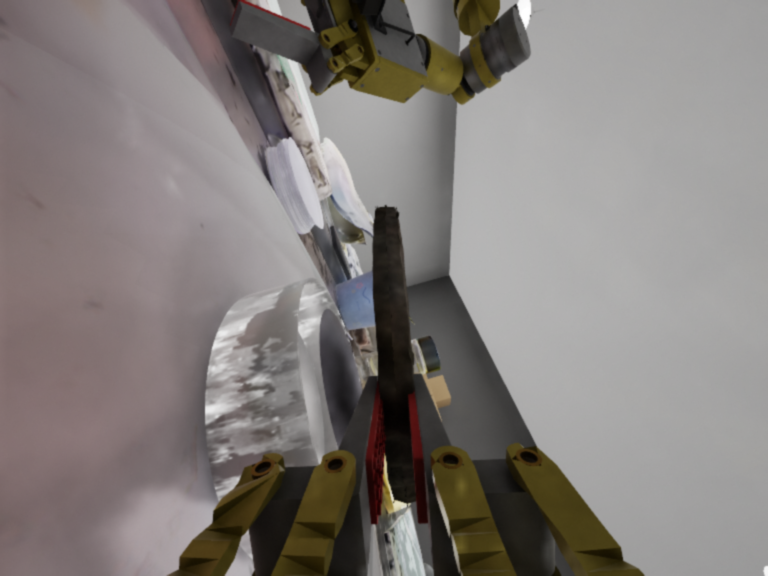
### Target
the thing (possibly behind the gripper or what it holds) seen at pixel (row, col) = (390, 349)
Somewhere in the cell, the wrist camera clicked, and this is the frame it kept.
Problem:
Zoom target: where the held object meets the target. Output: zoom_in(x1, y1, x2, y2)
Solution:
zoom_in(100, 116, 560, 576)
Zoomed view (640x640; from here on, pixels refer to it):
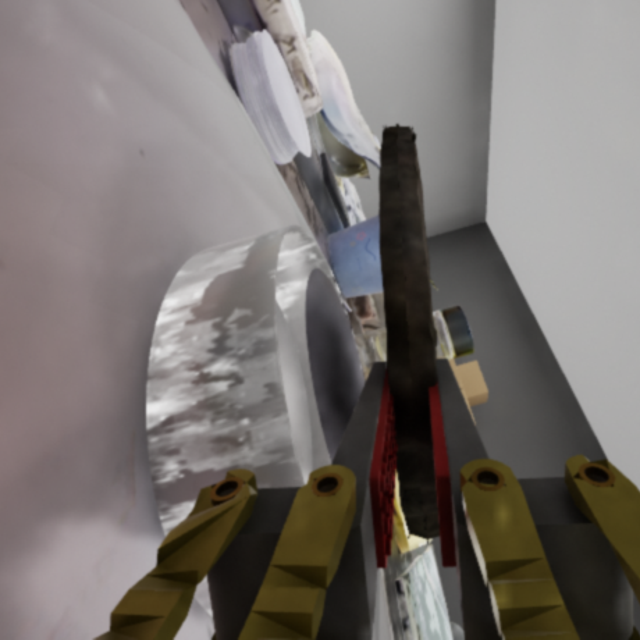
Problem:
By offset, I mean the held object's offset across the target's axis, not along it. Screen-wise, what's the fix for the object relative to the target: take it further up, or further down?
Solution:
Take it further down on the screen.
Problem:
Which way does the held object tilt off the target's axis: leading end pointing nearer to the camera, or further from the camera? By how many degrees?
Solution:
further, 1°
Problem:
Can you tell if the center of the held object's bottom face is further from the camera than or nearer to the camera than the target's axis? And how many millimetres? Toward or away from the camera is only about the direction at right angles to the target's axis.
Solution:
Unclear from this view: somewhere between 16.0 mm nearer and 0.0 mm. A closer look or another angle would help.
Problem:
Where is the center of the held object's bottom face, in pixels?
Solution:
[396, 319]
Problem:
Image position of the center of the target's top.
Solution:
[346, 381]
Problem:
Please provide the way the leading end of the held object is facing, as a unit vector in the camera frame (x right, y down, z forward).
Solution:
[-1.00, 0.08, 0.05]
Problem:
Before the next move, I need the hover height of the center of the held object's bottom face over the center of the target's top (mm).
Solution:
37.5 mm
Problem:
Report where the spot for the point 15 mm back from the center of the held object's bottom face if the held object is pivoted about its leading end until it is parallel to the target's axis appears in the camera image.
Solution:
[421, 312]
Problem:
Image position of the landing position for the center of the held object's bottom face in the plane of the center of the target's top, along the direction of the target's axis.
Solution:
[334, 337]
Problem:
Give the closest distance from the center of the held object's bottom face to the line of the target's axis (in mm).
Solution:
26.9 mm
